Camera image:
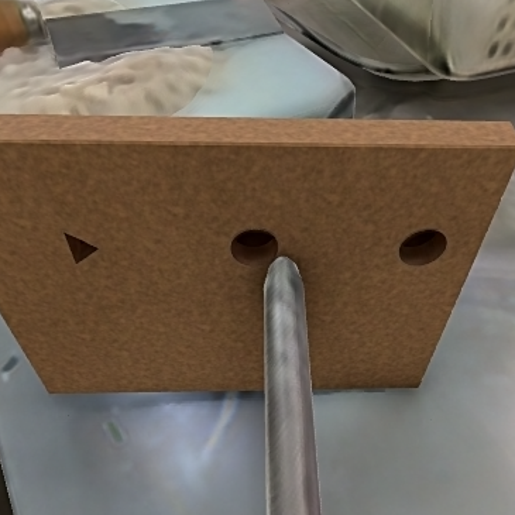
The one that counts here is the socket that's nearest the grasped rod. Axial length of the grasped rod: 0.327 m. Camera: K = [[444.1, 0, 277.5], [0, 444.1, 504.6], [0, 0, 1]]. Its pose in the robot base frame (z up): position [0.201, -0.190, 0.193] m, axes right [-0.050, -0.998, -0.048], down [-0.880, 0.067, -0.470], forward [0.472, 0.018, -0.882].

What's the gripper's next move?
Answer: Swing the grasped rod's rear end 4 deg closer to the camera, pivoting on its leading end. Move the grasped rod 10.1 mm left and 4.6 mm closer to the camera. Then guide it straight in.

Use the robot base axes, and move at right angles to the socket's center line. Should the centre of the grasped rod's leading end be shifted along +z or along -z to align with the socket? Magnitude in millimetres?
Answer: 4.6 mm +z

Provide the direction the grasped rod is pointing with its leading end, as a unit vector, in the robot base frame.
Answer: [1.00, -0.02, 0.08]

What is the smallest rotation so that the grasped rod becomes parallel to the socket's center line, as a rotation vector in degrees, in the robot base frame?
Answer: [0, 4, 1]

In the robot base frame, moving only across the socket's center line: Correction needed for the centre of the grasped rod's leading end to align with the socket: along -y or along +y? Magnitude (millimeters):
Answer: 10.1 mm +y
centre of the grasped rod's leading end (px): (282, 261)
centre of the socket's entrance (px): (254, 248)
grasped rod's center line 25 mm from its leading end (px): (285, 310)
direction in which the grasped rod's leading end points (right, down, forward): [-0.03, -0.91, 0.40]
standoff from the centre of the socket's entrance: 1.8 mm
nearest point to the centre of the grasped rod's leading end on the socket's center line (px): (254, 251)
